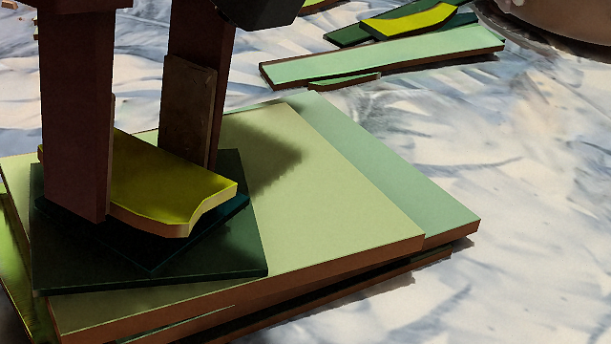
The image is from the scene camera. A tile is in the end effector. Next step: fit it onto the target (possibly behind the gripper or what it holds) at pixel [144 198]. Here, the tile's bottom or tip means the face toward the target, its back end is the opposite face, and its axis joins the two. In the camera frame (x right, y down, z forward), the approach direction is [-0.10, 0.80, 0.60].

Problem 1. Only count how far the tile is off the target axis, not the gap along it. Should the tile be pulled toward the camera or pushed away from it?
pushed

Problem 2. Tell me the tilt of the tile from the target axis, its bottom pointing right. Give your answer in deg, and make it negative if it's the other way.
-7

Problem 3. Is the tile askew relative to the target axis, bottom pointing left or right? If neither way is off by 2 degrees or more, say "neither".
left

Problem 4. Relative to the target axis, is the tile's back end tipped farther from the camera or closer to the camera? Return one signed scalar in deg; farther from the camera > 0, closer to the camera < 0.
12
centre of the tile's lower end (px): [135, 184]
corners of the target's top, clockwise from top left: [32, 199], [139, 138], [250, 197], [150, 273]
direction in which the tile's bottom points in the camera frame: [-0.17, 0.90, 0.39]

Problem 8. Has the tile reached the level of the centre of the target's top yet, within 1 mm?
no
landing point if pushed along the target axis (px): [136, 212]
